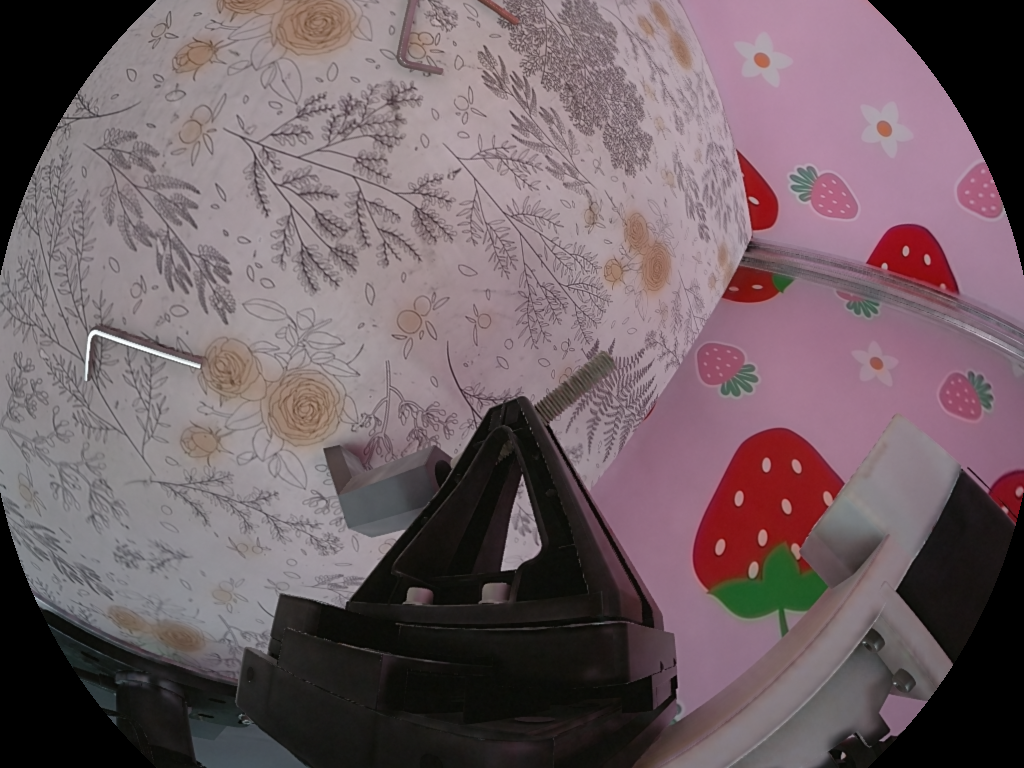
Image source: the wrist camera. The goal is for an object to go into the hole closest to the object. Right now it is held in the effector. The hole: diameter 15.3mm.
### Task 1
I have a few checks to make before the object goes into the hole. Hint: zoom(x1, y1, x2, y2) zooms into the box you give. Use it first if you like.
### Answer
zoom(330, 330, 600, 600)
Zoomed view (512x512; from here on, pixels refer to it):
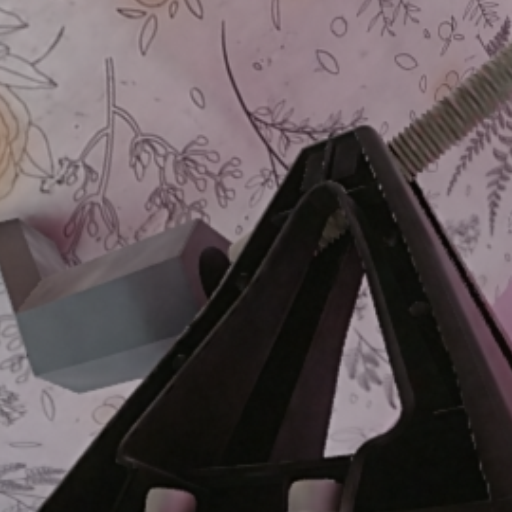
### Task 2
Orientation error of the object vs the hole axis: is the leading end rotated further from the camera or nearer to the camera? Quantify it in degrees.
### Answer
8° nearer
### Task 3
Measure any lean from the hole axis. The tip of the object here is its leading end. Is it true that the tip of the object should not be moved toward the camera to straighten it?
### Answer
Yes
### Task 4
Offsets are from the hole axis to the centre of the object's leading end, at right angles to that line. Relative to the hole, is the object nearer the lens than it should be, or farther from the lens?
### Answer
Nearer
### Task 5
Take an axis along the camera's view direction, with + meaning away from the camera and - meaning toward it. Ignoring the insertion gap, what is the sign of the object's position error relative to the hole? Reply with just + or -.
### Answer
-
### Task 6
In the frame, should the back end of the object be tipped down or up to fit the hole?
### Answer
down
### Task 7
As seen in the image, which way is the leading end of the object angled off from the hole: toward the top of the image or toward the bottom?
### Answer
bottom
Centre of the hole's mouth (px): [221, 283]
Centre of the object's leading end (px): [250, 277]
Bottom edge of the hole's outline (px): [235, 319]
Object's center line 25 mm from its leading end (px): [361, 191]
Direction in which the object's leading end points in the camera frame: [-0.78, 0.63, 0.03]
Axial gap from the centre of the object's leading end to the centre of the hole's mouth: 10.7 mm
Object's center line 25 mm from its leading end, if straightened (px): [378, 230]
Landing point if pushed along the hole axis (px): [201, 293]
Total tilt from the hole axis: 19°
